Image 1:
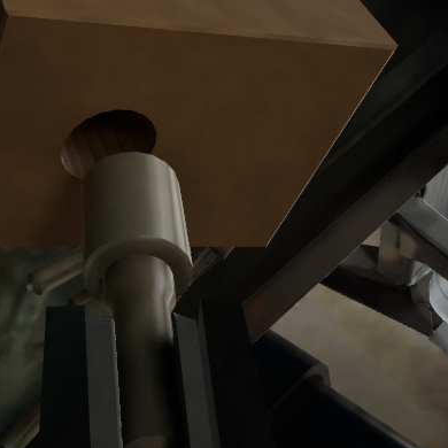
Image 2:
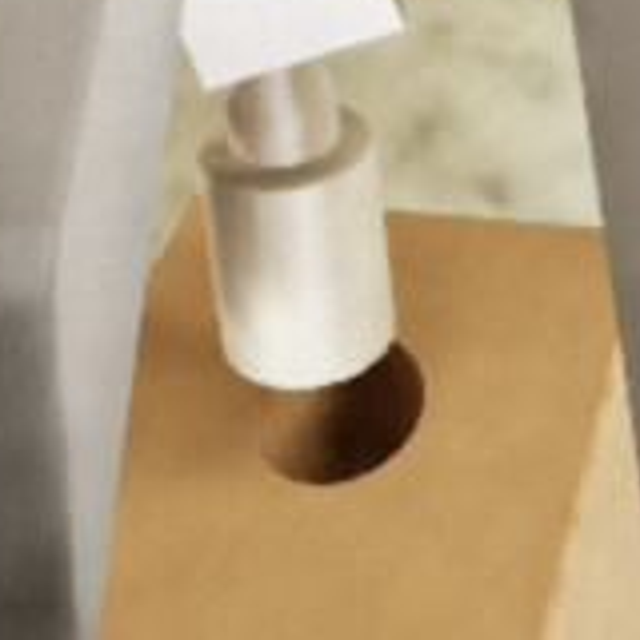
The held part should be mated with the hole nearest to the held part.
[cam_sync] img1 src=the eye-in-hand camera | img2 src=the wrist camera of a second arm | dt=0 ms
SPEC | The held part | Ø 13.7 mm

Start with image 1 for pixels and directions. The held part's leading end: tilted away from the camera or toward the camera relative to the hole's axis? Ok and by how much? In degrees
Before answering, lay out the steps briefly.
If it were straight, the held part would be seen about 51° from end-on
It's seen about 41° from end-on
Its rear end leans 51 - 41 = 10° toward the camera, so its leading end points away from the camera
So: Away, 10°
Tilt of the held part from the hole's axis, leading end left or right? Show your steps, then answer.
Leading end at (129, 188)
30 mm back along its center line: (145, 360)
If it were straight, that would be at (203, 373)
The difference has a component of 48.5 px left
At about 8.7 px/mm, that's 48.5 / 8.7 = 5.6 mm
Its rear end leans asin(5.6 / 30) = 11° that way, so its leading end points right
So: Right
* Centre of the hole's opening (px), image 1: (109, 146)
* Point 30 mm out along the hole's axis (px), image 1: (175, 312)
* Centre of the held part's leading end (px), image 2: (309, 335)
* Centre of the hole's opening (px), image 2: (337, 405)
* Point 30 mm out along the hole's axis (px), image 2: (239, 129)
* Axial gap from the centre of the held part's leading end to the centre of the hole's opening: 8.6 mm
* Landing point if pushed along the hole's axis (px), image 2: (336, 411)
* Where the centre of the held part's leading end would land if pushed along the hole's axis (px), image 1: (112, 146)
